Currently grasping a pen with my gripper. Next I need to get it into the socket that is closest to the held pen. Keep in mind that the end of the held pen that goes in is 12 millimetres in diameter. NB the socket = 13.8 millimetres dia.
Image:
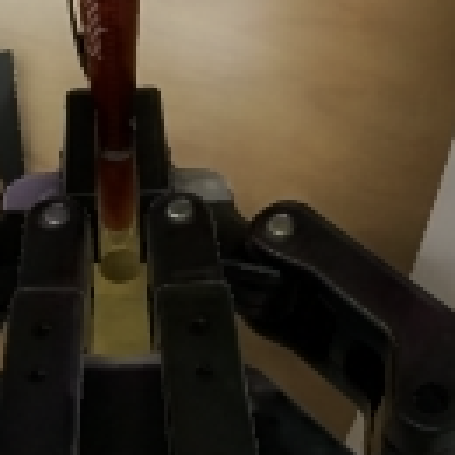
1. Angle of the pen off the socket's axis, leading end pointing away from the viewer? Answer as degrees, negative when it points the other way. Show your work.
If it were straight, the pen would be seen about 42° from end-on
It's seen about 29° from end-on
Its rear end leans 42 - 29 = 13° toward the viewer, so its leading end points away from the viewer
Answer: 13
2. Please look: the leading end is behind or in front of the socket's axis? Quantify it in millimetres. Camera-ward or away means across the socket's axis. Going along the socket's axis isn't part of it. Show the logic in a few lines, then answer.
Leading end at (119, 241), socket at (121, 265)
Gap along the axis ≈ 8.9 mm
Pushed straight in, it lands at (120, 260)
Its miss has a component of 4.9 px away from the viewer
Scale that way ≈ 2.41 px/mm
Offset = 4.9 / 2.41 = 2.0 mm
Answer: Behind, 2.0 mm
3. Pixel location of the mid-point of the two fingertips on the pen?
(114, 118)
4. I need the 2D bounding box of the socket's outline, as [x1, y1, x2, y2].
[99, 249, 143, 282]
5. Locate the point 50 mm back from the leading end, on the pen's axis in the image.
(115, 147)
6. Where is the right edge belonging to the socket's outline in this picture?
(143, 264)
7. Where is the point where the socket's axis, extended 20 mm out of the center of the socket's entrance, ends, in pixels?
(118, 221)
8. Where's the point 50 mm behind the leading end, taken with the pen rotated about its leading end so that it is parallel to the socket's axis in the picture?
(110, 114)
